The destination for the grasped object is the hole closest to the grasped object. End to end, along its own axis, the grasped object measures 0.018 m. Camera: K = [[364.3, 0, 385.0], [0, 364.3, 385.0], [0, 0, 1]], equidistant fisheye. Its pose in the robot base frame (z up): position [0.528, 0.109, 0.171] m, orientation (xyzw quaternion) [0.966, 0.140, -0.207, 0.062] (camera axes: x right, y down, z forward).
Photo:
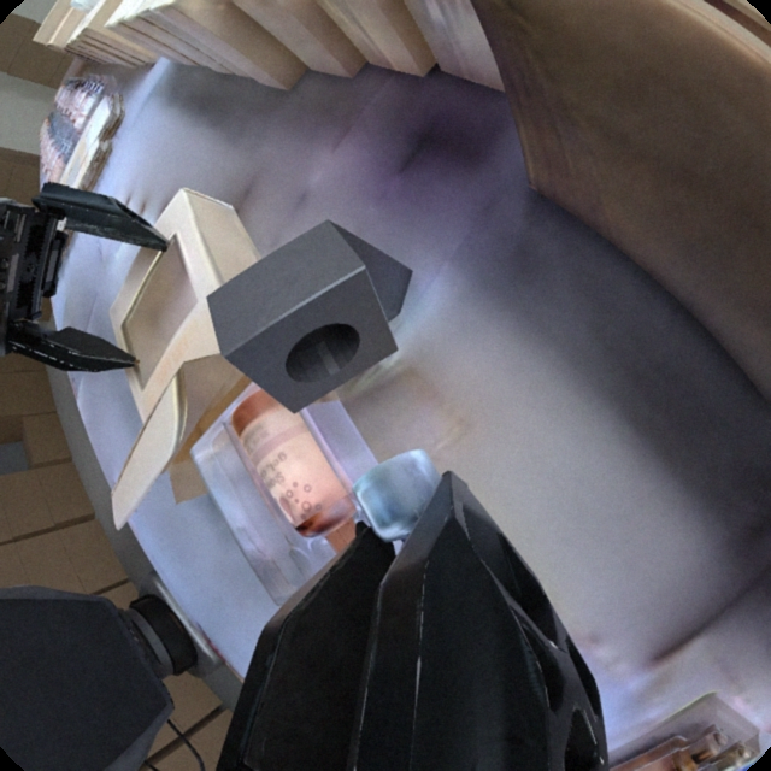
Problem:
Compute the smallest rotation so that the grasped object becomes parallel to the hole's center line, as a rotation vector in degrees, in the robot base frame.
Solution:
[0, 1, 0]
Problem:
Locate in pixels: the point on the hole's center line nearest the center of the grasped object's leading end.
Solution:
(385, 466)
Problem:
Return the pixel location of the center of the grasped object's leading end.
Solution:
(389, 472)
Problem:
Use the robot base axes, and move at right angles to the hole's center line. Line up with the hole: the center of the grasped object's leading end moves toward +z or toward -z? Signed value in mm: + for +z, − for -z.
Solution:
4
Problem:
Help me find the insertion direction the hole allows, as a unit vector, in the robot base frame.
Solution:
[-0.81, 0.52, -0.27]
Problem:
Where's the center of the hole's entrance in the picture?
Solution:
(323, 354)
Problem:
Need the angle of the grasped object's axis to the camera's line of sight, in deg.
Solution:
74
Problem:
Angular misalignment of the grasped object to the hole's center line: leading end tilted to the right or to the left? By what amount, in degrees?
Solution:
1° right
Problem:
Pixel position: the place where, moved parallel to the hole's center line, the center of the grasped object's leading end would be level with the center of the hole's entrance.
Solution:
(329, 364)
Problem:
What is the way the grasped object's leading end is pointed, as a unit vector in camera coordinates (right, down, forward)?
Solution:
[-0.46, -0.75, 0.48]
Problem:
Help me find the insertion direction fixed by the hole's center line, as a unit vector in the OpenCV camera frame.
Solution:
[-0.47, -0.75, 0.46]
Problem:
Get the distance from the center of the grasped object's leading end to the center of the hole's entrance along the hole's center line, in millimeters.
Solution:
30
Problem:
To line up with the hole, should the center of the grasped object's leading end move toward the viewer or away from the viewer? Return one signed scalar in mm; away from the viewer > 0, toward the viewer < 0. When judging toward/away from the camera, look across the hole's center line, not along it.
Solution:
-5
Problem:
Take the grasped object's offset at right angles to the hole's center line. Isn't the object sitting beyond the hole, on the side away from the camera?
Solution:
Yes
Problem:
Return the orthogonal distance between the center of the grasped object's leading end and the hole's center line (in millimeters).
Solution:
5
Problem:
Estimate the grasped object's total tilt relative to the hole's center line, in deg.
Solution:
1
